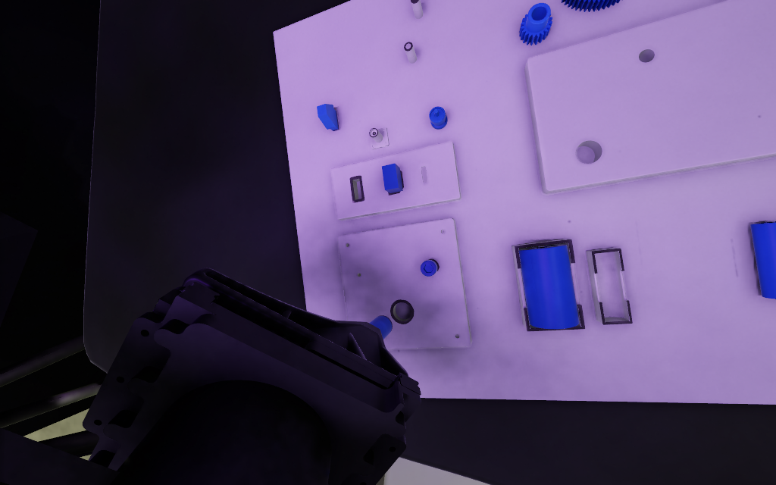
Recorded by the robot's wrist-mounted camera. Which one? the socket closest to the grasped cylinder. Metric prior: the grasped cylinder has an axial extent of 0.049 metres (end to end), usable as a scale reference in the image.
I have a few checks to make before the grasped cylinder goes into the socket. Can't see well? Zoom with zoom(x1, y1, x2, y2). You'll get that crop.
zoom(340, 270, 440, 370)
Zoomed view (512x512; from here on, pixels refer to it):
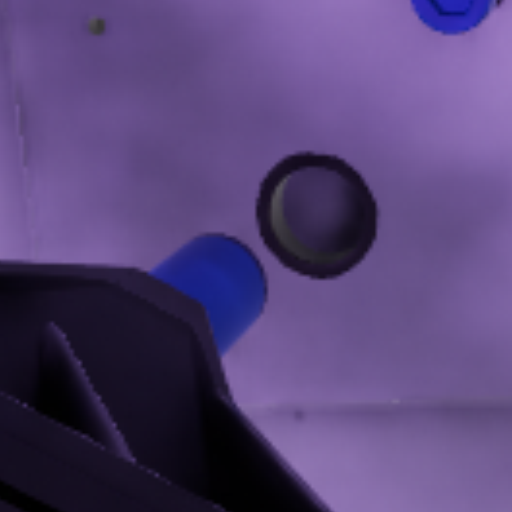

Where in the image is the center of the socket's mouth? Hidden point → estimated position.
(316, 215)

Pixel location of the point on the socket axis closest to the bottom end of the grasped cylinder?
(264, 265)

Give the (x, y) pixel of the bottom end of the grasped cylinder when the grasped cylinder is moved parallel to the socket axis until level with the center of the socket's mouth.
(275, 232)

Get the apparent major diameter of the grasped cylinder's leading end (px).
106

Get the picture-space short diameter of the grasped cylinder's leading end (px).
95

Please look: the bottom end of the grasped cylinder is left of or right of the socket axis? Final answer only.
Left

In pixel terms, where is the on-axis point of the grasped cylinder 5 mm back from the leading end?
(208, 293)

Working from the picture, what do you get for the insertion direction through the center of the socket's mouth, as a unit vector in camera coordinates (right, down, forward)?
[0.29, -0.01, 0.96]

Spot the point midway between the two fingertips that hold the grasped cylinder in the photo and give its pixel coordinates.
(124, 343)

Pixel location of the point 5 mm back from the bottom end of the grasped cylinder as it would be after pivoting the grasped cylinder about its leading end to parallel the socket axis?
(208, 293)

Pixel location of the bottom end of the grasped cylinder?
(218, 283)
